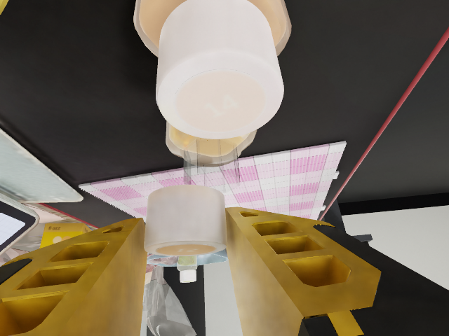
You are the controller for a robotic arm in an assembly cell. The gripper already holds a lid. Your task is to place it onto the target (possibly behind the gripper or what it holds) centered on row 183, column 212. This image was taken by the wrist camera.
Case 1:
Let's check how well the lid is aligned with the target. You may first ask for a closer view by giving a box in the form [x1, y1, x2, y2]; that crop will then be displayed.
[90, 100, 290, 300]
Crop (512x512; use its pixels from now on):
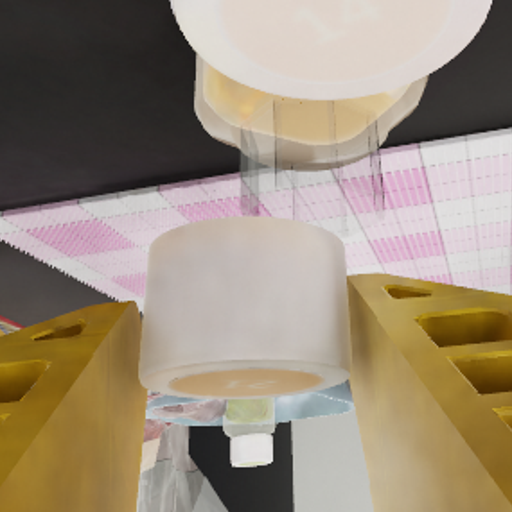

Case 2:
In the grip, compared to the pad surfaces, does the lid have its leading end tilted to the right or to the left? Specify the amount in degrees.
right, 4 degrees

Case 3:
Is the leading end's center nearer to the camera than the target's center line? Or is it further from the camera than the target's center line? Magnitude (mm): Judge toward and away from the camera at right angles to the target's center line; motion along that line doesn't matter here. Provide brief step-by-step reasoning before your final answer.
Leading end at (248,252), target at (315,214)
Gap along the axis ≈ 6.2 mm
Pushed straight on, it lands at (248,214)
Its miss has a component of 2.4 px nearer to the camera
Scale that way ≈ 2.66 px/mm
Offset = 2.4 / 2.66 = 0.9 mm
Answer: nearer, 0.9 mm

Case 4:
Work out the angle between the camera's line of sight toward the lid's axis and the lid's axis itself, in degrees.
69 degrees

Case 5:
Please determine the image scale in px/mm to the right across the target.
6.5

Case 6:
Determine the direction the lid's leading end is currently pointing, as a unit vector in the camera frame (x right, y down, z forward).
[-0.06, -0.89, 0.46]

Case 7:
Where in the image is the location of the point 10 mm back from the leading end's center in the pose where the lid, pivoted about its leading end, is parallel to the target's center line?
(248,319)

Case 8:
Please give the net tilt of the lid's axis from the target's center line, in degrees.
1 degree
